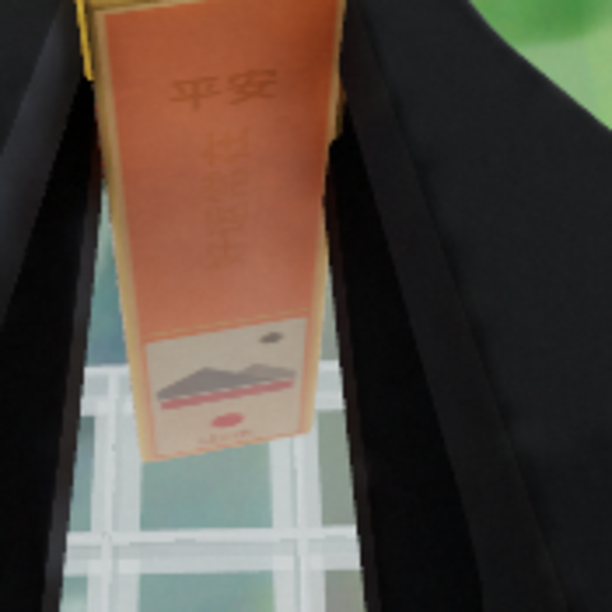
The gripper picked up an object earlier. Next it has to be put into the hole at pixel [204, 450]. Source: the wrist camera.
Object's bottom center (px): (220, 386)
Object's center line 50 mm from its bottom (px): (215, 144)
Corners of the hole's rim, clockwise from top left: (117, 378), (289, 371), (297, 526), (113, 534)

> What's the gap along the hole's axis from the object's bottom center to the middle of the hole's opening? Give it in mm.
Hard to tell from nearly end-on: about 0 to 10 mm. A side view would help.
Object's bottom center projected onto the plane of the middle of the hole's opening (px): (220, 394)

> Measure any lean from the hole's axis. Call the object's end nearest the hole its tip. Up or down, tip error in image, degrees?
Down 8.7°

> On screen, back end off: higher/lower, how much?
Higher, 8.7°

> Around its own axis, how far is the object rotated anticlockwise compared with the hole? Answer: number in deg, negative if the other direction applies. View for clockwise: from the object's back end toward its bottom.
6.5

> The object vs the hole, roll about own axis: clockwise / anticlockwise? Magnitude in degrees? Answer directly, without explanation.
Anticlockwise, 6.5°

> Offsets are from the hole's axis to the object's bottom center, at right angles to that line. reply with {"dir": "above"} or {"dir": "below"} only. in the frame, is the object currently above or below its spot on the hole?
{"dir": "above"}

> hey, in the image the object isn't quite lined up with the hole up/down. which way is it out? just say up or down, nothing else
up
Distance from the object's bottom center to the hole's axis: 5.0 mm
